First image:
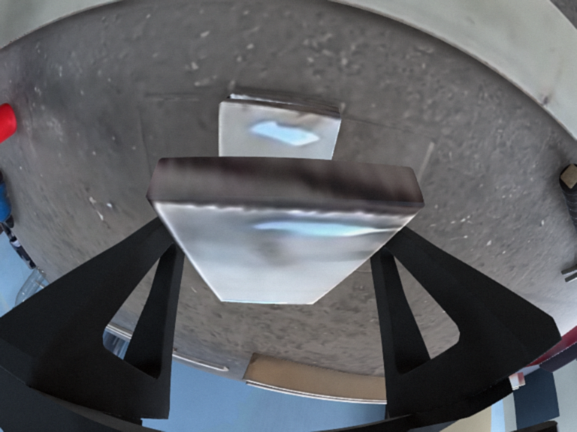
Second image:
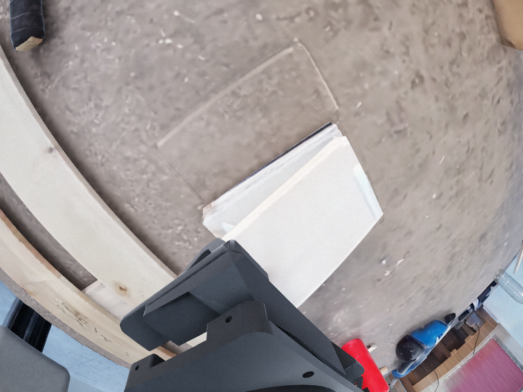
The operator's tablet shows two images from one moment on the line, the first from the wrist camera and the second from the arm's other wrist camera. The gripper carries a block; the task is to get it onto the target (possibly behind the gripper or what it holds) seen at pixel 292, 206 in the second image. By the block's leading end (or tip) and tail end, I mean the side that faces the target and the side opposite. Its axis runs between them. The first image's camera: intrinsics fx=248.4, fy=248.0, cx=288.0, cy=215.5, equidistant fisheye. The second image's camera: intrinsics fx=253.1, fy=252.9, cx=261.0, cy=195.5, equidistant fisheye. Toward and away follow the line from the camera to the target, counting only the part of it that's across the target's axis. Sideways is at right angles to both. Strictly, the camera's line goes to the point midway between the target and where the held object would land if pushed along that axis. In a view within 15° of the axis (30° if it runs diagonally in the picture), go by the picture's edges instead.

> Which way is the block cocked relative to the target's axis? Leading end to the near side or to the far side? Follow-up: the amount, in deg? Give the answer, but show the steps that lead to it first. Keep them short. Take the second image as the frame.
Leading end at (291, 241)
10 mm back along its center line: (297, 245)
If it were straight, that would be at (295, 250)
The difference has a component of 2.1 px to the near side
At about 1.03 px/mm, that's 2.1 / 1.03 = 2.0 mm
Its tail end leans asin(2.0 / 10) = 12° that way, so its leading end points to the far side
Final answer: far side, 12°

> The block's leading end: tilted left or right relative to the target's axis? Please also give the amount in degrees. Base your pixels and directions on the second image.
left, 18°

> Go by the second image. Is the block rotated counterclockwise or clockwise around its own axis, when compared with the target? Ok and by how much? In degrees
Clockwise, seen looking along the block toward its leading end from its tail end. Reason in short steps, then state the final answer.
Across its leading end, its midline runs from (211, 313) to (355, 176)
Matched to the target, that would run from (212, 314) to (355, 175)
So it's rolled about 1° clockwise
Final answer: clockwise, 1°

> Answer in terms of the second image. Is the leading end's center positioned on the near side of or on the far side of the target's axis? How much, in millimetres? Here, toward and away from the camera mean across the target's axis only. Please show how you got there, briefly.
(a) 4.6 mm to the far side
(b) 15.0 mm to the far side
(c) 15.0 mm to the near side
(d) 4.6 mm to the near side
The second image: leading end at (291, 241), target at (292, 206)
The first image: leading end at (272, 254), target at (266, 205)
Let g be the gap along the axis, d the offset away from the second image's camera, and s the offset to the right in the second image
s ≈ -17.1 mm
In the second image it looks 20.6 mm out along the axis: 0.57 g + 0.82 d + 0.05 s = 20.6
In the first image it looks 11.9 mm across the axis (right is positive): -0.99 d + 0.17 s = 11.9
Solving: g = 59.2 mm, d = -15.0 mm
Final answer: c
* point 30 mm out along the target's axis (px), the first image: (257, 232)
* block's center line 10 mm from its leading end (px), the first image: (272, 272)
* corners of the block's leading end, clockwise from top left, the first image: (155, 149), (412, 167), (312, 287), (221, 284)
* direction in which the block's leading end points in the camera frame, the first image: [-0.01, -0.87, 0.49]
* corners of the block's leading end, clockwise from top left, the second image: (173, 278), (334, 137), (373, 210), (244, 340)
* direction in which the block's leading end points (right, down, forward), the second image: [-0.37, -0.08, 0.92]
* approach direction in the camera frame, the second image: [-0.24, -0.42, 0.87]
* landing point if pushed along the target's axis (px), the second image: (269, 205)
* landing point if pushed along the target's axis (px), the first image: (289, 191)

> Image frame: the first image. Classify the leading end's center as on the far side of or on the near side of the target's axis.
near side

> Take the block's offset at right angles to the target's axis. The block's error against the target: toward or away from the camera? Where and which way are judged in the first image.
Toward
